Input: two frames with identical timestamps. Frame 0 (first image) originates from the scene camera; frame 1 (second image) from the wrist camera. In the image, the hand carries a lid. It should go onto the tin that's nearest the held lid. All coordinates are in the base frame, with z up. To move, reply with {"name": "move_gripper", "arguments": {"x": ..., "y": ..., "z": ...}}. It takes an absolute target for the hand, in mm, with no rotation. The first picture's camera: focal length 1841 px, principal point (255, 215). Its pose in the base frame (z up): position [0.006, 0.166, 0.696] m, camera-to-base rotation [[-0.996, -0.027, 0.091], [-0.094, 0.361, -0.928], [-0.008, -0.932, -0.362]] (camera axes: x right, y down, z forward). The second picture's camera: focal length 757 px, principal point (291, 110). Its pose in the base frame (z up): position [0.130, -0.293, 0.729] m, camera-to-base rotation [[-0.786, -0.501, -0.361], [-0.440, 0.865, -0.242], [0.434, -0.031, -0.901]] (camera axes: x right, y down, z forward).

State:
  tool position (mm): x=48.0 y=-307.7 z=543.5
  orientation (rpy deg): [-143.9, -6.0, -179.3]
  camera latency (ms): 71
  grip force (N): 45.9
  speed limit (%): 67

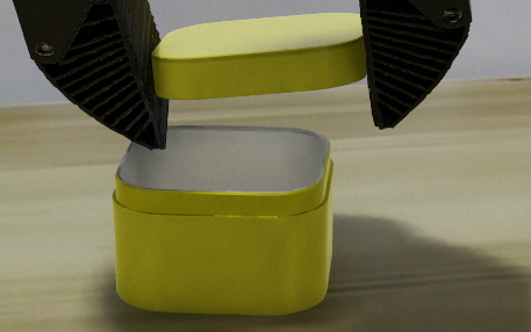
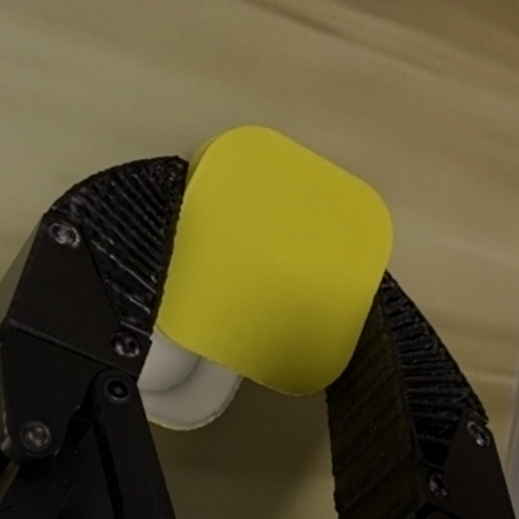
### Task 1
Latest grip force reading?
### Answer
45.9 N
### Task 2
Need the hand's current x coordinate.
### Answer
48.0
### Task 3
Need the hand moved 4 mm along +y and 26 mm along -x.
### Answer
{"name": "move_gripper", "arguments": {"x": 22.0, "y": -303.7, "z": 543.5}}
